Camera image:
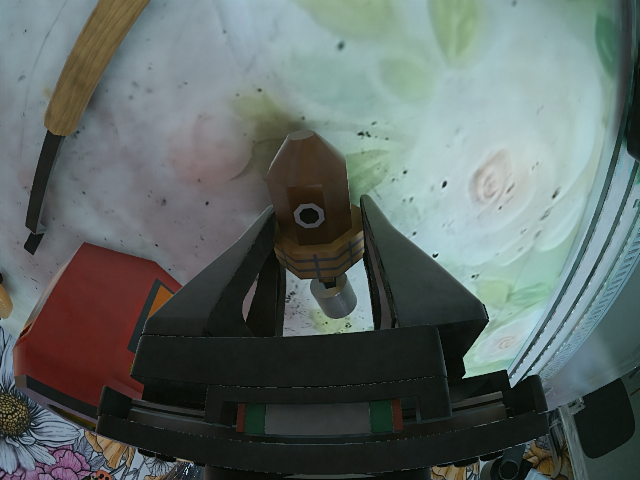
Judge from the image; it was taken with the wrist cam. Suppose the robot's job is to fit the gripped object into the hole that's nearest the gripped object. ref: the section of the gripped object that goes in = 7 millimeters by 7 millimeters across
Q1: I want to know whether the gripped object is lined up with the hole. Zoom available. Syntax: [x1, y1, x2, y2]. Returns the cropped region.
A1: [280, 220, 380, 320]
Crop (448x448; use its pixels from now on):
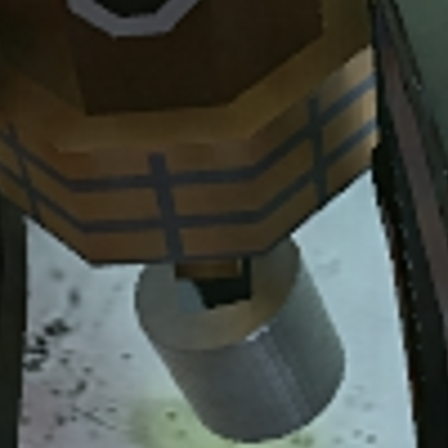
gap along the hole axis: 1.5 mm

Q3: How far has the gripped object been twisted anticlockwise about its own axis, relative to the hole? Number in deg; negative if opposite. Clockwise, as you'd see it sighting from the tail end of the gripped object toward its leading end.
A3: -2

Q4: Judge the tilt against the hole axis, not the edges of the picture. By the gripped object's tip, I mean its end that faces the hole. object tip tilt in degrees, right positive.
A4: -12

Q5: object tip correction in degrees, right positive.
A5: 12
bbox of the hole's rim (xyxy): [179, 241, 252, 316]
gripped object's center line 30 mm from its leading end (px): (169, 33)
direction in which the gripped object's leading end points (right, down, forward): [0.14, 0.75, 0.64]
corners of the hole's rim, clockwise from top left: (179, 259), (249, 241), (252, 299), (179, 316)

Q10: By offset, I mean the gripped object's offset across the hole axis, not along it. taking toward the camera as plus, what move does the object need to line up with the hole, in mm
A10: +1.9 mm
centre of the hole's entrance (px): (215, 278)
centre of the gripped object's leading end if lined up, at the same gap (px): (210, 269)
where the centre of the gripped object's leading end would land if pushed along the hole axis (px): (214, 264)
